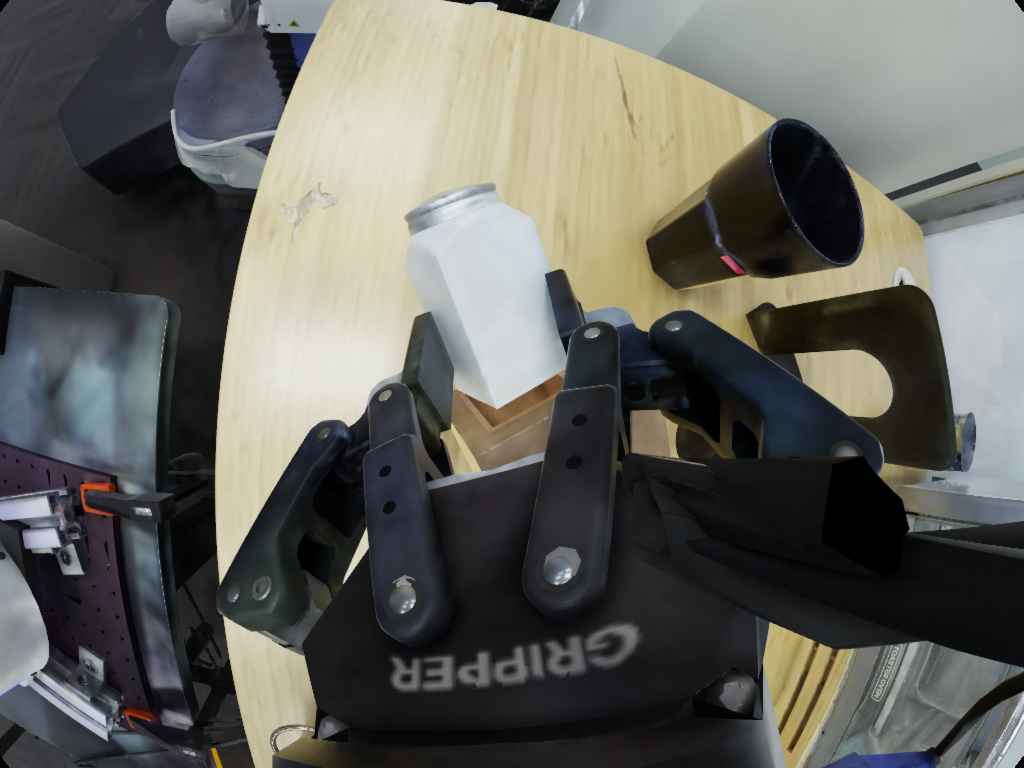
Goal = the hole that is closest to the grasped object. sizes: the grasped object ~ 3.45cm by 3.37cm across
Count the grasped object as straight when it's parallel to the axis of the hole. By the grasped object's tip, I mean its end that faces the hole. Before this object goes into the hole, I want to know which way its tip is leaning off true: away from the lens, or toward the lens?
Toward the lens
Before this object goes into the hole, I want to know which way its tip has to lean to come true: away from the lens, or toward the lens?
Away from the lens
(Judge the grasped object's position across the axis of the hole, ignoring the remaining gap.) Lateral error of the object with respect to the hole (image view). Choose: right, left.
Right
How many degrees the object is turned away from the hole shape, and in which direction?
9.2° counterclockwise
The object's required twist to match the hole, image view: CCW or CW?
CW
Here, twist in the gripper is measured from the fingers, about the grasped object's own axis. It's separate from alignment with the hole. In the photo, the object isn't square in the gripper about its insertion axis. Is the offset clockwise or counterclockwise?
Counterclockwise
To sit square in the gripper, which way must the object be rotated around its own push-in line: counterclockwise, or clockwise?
It must be rotated clockwise, by 34.0 degrees.
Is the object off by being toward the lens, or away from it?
Toward the lens, 23.8 mm.
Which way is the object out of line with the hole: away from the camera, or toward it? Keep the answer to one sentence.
It is out of line toward the camera.
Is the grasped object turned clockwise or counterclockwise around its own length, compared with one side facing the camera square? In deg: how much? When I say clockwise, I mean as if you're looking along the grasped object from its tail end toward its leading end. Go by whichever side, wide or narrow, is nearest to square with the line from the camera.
counterclockwise, 24.3°
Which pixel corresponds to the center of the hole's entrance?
(515, 389)
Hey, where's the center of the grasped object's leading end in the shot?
(515, 376)
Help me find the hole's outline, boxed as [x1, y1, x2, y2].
[464, 358, 572, 427]
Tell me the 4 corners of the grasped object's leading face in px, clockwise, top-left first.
(456, 390), (529, 350), (580, 361), (497, 410)
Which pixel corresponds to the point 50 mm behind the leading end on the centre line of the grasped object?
(465, 241)
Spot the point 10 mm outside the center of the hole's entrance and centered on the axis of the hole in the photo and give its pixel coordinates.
(507, 369)
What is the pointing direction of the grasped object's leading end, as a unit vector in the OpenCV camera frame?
[0.33, 0.87, 0.36]
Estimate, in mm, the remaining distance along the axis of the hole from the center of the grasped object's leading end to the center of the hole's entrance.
18.1 mm
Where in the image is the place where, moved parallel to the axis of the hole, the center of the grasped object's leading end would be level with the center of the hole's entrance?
(530, 416)
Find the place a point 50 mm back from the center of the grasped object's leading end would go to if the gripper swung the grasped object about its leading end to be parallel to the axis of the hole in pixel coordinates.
(465, 243)
